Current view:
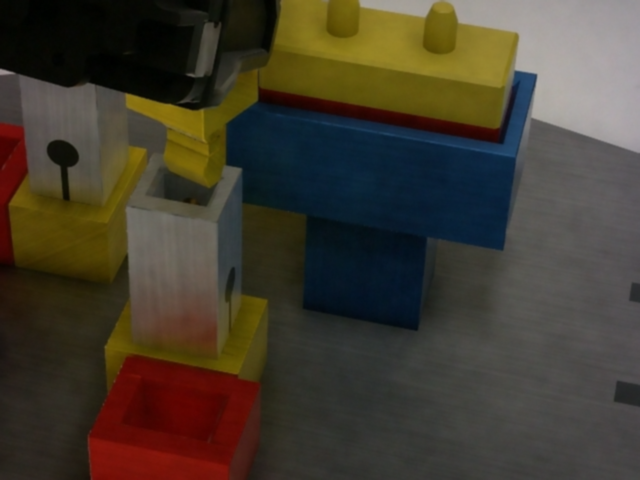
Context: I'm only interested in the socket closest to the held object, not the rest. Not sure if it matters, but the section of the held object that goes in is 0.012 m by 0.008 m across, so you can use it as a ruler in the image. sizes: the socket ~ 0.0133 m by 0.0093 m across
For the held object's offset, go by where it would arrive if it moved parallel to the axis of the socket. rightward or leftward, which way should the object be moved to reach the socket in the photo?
leftward

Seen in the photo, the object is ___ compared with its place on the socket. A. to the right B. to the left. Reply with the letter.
A

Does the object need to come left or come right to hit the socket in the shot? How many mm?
Left, 2.3 mm

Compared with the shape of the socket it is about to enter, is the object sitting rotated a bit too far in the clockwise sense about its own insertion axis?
Yes

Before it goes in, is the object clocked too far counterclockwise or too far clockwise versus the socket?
clockwise

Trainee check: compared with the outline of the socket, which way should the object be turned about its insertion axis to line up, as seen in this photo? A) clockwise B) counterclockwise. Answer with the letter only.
B

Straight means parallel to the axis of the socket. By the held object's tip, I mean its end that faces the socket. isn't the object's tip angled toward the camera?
yes

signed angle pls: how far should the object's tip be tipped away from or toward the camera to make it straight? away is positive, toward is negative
+3°

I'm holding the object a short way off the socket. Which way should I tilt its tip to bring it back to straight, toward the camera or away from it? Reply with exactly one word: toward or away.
away
